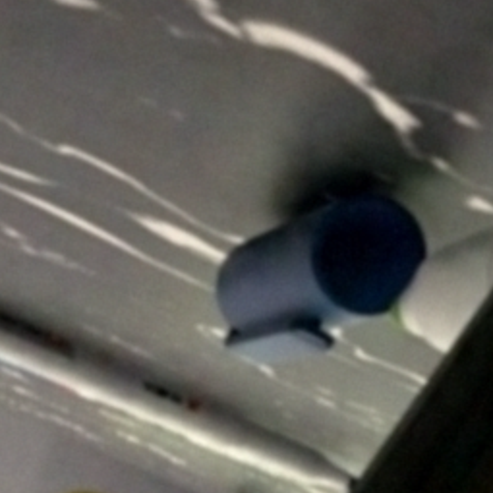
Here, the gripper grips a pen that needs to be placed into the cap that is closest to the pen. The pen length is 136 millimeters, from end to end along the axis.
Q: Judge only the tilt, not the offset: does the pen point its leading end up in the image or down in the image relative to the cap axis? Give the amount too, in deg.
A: 0°
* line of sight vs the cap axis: 17°
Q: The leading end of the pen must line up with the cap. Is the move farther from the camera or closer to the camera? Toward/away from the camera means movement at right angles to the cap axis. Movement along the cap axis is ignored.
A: farther
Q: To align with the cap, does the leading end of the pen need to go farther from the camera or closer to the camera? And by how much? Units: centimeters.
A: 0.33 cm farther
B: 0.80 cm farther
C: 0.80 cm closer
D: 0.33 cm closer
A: A
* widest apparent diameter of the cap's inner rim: 107 px
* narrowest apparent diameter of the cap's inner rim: 101 px
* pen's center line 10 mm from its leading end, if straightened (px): [436, 306]
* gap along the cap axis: 1.43 cm
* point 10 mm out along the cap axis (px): [403, 242]
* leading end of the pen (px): [397, 314]
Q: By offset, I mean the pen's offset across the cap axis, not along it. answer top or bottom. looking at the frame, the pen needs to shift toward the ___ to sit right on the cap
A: top
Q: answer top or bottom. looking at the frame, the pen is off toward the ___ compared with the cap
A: bottom
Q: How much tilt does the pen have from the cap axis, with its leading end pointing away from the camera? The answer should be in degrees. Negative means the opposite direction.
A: 1
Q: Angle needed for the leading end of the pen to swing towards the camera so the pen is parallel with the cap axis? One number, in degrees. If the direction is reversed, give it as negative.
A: 1
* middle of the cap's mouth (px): [370, 254]
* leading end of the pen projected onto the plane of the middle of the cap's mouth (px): [349, 325]
